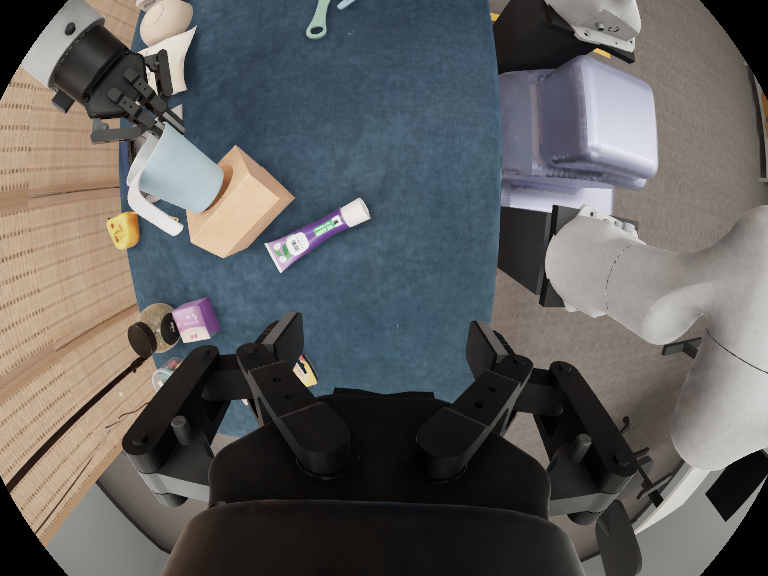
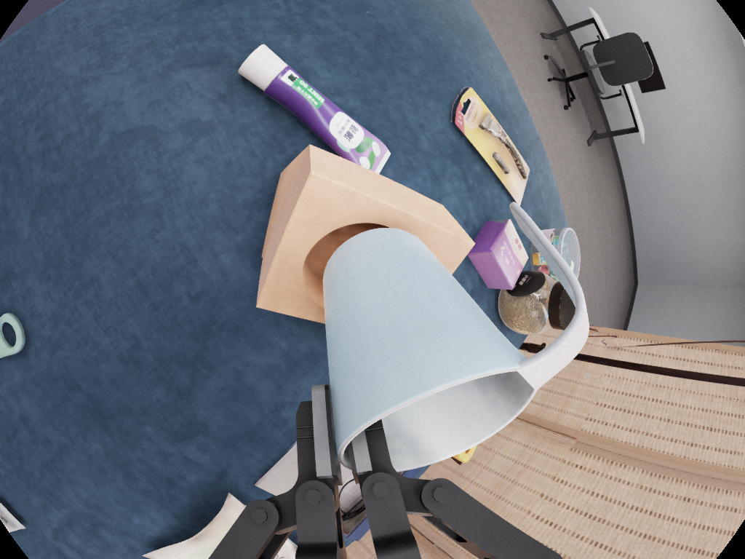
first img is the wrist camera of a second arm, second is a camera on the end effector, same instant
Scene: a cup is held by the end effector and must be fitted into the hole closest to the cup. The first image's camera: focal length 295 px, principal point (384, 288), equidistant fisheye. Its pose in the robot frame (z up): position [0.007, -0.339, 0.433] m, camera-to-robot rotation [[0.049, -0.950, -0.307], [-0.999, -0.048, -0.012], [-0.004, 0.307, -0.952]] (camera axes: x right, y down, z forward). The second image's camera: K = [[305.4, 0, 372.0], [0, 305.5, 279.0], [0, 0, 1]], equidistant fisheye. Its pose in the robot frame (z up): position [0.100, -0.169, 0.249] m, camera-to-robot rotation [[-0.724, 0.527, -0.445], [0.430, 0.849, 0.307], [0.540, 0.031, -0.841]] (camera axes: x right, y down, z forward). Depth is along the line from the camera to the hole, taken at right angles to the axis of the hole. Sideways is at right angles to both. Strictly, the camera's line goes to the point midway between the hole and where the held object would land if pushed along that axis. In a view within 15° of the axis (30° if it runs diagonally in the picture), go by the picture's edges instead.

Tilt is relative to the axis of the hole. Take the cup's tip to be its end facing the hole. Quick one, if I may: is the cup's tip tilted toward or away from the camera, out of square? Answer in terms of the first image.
Away
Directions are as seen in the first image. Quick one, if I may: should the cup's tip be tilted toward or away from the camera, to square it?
Toward
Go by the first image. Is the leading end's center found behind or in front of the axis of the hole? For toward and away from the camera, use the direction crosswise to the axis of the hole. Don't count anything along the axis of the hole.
In front
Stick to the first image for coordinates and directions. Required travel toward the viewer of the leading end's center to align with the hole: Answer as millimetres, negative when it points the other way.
-5.5
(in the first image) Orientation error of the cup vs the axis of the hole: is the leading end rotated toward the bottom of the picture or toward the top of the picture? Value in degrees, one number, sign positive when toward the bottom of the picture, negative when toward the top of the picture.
-2
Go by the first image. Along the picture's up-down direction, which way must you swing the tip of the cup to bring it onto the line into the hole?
Downward
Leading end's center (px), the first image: (207, 190)
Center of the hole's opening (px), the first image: (214, 187)
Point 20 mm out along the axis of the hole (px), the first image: (203, 179)
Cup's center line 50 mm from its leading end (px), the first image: (178, 172)
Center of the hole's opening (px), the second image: (360, 273)
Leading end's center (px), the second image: (377, 275)
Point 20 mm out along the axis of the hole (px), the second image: (366, 295)
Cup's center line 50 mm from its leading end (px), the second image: (403, 337)
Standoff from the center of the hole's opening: 8.3 mm
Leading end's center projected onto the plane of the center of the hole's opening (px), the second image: (374, 266)
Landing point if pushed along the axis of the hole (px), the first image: (212, 193)
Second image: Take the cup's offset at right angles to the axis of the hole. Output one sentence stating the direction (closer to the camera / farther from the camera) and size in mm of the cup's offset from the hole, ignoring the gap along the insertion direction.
The cup is 1.8 mm closer to the camera.
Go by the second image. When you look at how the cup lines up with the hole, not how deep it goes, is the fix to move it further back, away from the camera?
Yes
